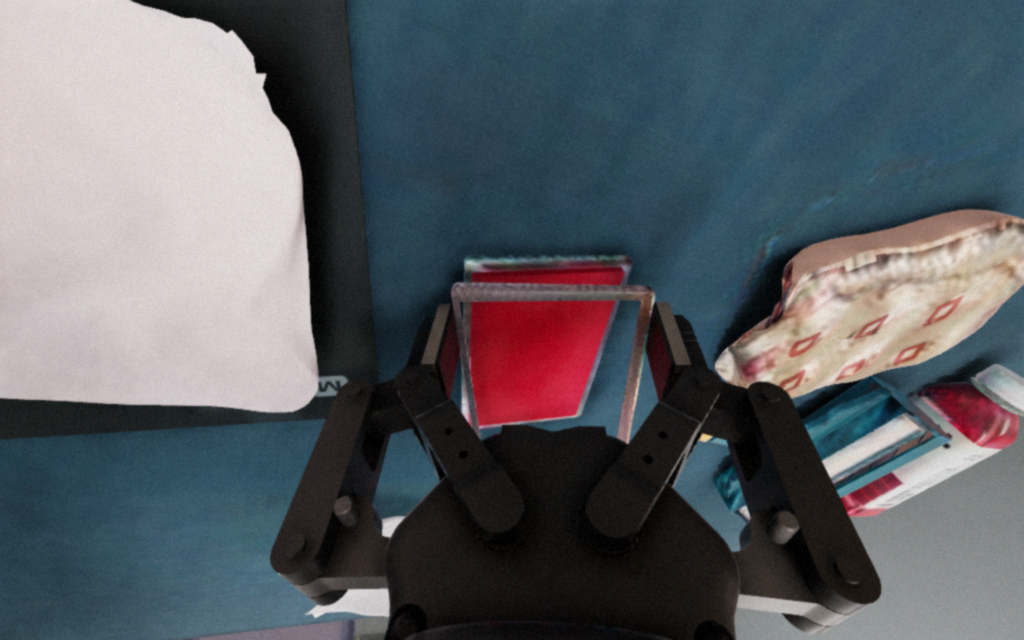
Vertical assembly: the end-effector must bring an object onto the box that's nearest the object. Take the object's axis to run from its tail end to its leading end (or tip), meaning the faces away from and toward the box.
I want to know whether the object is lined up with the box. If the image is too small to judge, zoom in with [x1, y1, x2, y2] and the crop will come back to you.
[380, 230, 700, 550]
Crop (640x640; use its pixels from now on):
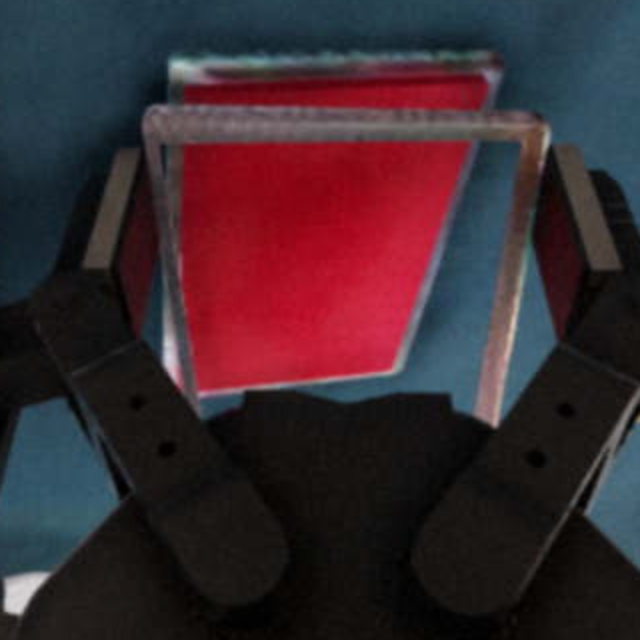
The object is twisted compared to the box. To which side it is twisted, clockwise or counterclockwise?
Counterclockwise
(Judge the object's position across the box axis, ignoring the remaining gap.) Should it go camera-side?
No.
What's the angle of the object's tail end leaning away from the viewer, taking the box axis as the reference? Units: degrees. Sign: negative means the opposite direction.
-10
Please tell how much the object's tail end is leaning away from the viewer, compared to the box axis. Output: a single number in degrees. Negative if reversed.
-10
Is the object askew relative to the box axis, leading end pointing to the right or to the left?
right
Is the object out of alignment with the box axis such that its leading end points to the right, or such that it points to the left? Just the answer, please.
right
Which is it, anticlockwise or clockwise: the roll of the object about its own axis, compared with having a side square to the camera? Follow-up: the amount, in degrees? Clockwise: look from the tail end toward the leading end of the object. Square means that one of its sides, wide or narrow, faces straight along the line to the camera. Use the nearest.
2° clockwise
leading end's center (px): (341, 332)
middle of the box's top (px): (311, 260)
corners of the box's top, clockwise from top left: (185, 92), (492, 81), (393, 371), (172, 396)
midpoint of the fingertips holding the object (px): (341, 167)
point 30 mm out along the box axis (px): (340, 349)
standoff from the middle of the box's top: 2.76 cm
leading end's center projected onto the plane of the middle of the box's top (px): (314, 251)
